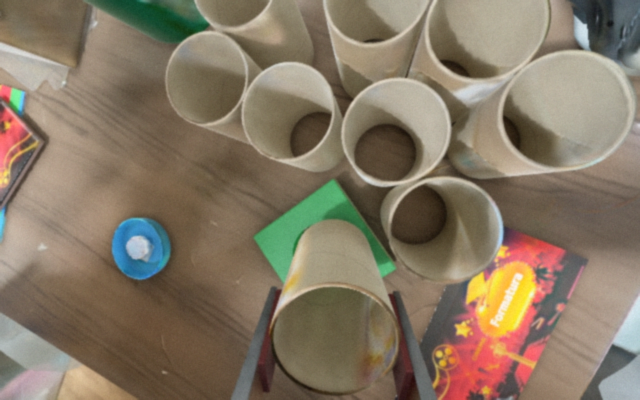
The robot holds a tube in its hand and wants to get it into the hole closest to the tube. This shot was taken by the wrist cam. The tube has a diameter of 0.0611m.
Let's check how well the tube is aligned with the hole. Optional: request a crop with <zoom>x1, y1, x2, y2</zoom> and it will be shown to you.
<zoom>210, 170, 440, 400</zoom>
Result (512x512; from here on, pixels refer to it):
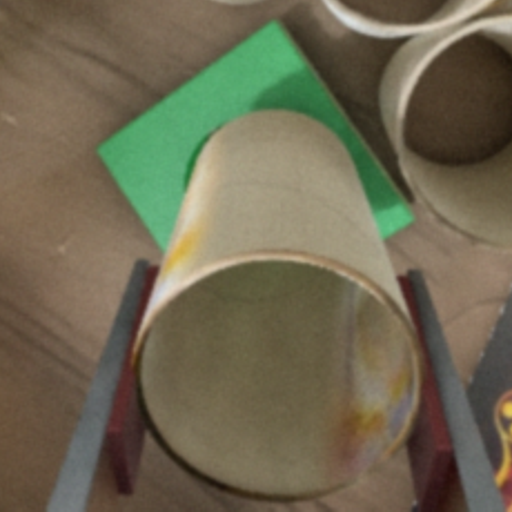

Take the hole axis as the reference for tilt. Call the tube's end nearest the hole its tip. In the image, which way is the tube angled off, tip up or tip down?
Tip up

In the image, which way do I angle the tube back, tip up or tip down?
Tip down

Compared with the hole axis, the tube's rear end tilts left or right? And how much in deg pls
Right, 8 degrees

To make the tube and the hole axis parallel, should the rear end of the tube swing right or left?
Left

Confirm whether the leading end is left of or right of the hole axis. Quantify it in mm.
Right, 10.5 mm

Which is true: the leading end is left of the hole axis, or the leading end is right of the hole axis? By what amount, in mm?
Right, 10.5 mm

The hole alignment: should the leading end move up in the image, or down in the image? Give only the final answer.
Down

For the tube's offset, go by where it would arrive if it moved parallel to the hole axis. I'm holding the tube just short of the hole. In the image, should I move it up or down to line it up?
down

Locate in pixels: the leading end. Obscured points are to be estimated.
(274,188)

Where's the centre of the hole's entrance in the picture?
(256,190)

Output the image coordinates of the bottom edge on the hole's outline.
(256,264)

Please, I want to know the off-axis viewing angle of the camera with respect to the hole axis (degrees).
18 degrees

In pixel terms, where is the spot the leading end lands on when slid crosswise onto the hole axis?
(246,205)

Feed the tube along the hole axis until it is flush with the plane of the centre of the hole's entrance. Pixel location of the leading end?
(281,175)
